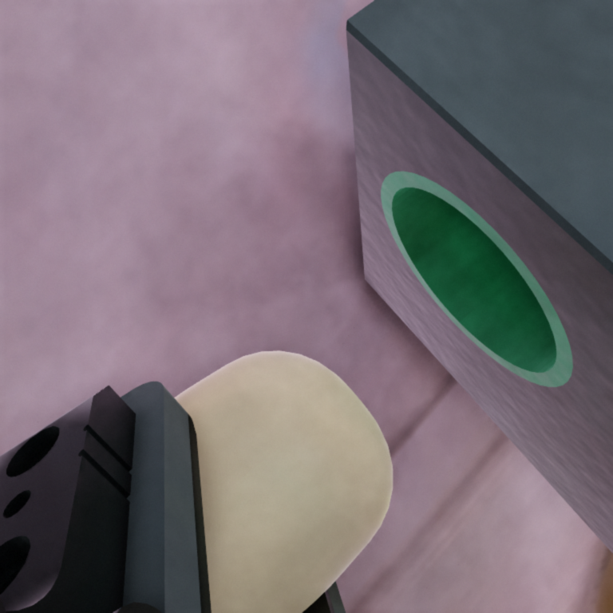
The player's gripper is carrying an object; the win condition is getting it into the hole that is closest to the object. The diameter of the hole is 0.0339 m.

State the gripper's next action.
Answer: Move the object 3 mm up in the image and 2 mm toward the camera. Then guide it straight in.
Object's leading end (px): [356, 399]
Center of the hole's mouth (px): [466, 282]
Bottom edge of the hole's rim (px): [544, 372]
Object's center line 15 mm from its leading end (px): [276, 467]
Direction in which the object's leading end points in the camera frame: [0.77, -0.62, 0.14]
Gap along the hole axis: 24 mm
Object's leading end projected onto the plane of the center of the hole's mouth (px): [478, 301]
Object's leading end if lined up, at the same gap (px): [343, 381]
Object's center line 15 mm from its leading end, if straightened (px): [275, 465]
